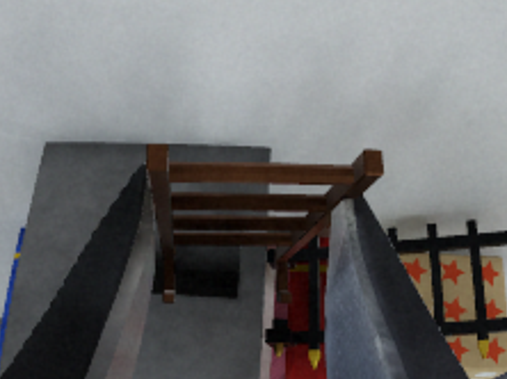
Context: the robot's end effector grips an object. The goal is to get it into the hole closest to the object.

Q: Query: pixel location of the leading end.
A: (225, 275)
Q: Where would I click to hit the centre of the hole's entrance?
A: (179, 266)
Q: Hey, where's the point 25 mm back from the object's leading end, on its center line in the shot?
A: (233, 261)
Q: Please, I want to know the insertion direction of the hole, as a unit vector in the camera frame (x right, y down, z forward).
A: [0.06, 0.37, 0.93]
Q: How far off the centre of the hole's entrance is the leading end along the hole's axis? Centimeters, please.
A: 1.19 cm
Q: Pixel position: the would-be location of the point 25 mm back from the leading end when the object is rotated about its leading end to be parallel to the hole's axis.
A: (221, 240)
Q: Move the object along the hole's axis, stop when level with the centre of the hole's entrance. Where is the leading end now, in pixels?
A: (226, 288)
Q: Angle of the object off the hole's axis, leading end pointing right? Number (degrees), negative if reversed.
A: -4
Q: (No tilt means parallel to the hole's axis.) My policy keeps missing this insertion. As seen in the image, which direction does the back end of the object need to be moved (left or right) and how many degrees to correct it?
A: Left, 4 degrees
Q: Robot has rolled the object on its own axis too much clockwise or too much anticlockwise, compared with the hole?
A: anticlockwise
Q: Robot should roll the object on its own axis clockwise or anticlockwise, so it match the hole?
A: clockwise
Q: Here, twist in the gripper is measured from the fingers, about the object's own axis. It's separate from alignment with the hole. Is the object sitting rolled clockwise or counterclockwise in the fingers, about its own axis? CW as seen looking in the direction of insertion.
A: Counterclockwise
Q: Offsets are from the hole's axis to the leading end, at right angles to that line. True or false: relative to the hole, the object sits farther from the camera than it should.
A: False
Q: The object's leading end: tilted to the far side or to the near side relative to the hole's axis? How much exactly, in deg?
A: 13° to the far side
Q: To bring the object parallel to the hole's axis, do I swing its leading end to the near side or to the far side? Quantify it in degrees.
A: 13° to the near side
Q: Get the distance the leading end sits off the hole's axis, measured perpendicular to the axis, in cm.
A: 1.60
